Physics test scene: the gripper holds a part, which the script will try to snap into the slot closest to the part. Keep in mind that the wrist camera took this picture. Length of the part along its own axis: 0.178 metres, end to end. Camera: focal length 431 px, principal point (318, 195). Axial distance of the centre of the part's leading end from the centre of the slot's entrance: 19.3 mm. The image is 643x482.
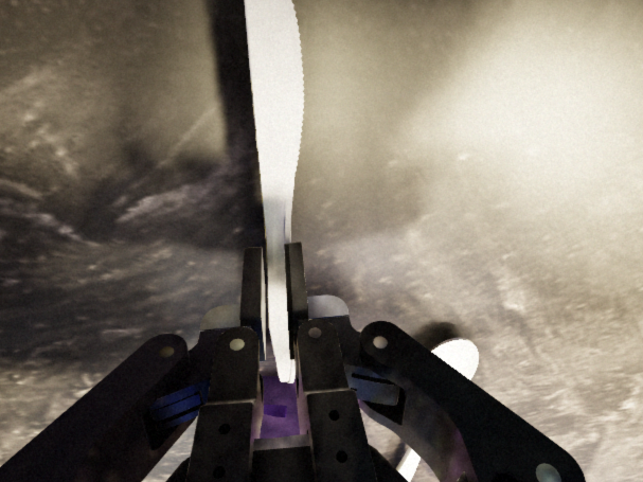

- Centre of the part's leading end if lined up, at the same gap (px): (277, 383)
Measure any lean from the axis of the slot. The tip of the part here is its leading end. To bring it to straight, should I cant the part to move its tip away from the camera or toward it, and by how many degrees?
Tip toward the camera, 2°
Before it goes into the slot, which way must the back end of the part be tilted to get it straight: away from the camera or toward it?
The back end must be tilted 2° away from the camera.
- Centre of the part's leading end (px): (286, 380)
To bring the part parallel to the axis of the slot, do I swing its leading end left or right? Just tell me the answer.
Left
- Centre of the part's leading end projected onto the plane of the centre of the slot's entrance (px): (282, 408)
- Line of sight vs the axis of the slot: 36 degrees
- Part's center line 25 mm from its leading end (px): (285, 341)
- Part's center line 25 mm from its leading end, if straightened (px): (293, 341)
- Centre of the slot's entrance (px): (273, 411)
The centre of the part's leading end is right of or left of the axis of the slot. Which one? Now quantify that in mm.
4.2 mm right
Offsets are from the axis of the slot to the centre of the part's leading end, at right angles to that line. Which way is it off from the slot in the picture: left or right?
Right
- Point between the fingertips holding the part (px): (275, 264)
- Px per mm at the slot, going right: 2.1
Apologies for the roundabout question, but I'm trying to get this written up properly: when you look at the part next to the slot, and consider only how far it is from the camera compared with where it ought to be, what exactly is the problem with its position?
It's too far from the camera
